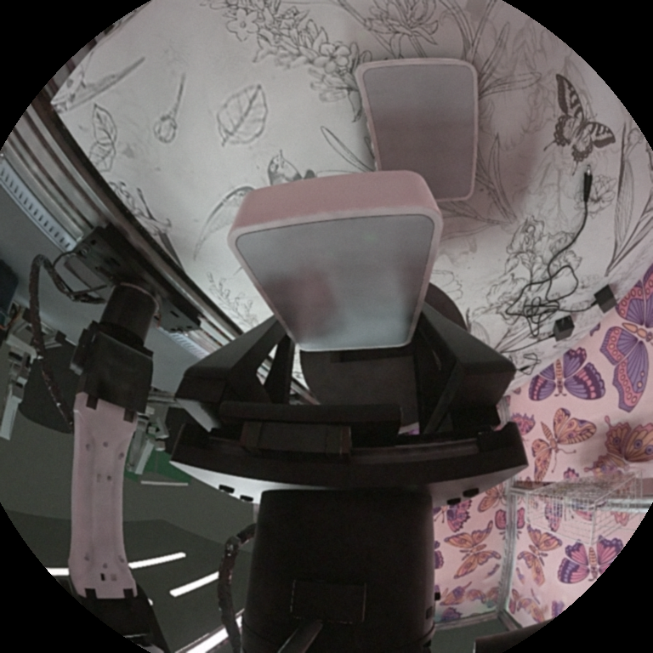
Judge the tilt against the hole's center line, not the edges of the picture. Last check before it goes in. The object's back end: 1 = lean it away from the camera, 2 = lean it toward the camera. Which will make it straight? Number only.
1

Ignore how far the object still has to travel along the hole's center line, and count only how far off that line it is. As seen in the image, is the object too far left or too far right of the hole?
Too far left

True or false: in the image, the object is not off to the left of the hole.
False

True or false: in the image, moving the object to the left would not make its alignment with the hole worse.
False

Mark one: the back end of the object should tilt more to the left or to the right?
left

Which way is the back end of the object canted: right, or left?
It's canted right.

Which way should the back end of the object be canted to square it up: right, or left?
It should be canted left.
